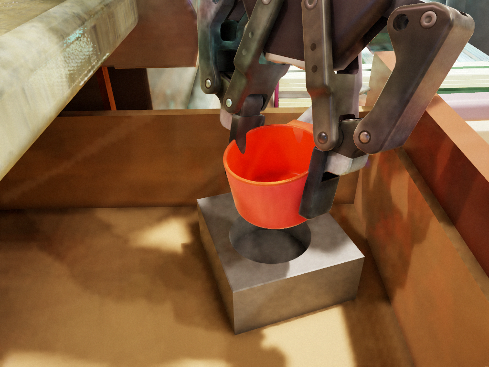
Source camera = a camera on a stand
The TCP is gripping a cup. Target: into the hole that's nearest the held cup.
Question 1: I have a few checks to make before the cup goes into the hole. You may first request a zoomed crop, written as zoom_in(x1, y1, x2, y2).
zoom_in(130, 127, 370, 367)
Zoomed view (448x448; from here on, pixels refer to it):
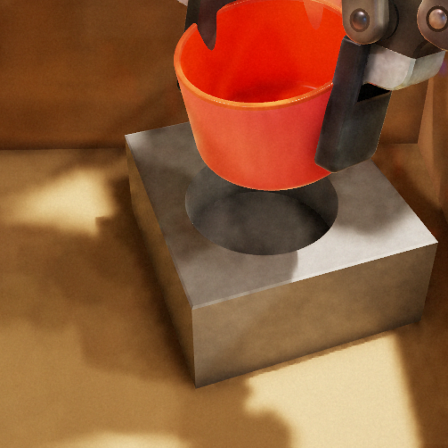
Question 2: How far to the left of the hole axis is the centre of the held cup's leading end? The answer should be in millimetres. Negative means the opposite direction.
-5.1
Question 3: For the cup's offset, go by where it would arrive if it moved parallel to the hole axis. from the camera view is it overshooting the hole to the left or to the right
to the right
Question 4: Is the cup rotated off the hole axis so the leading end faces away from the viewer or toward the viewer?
Away
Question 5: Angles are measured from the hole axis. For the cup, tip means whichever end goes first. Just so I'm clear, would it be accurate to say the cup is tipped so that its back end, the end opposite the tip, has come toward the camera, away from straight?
Yes
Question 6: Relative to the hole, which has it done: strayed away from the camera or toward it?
toward
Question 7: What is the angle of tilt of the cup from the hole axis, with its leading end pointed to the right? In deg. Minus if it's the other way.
+8
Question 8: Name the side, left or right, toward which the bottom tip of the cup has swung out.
right
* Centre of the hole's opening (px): [261, 198]
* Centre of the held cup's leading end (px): [278, 136]
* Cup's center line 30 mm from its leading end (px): [268, 59]
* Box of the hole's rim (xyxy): [185, 151, 338, 255]
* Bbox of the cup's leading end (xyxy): [202, 86, 357, 193]
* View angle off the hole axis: 48 degrees
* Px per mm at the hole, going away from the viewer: 1.9
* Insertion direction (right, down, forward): [0.02, 0.82, 0.57]
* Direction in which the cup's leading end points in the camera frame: [0.16, 0.75, 0.64]
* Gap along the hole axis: 41.3 mm
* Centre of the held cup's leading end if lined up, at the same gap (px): [264, 105]
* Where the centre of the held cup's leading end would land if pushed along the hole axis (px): [274, 231]
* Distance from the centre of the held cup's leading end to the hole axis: 17.0 mm
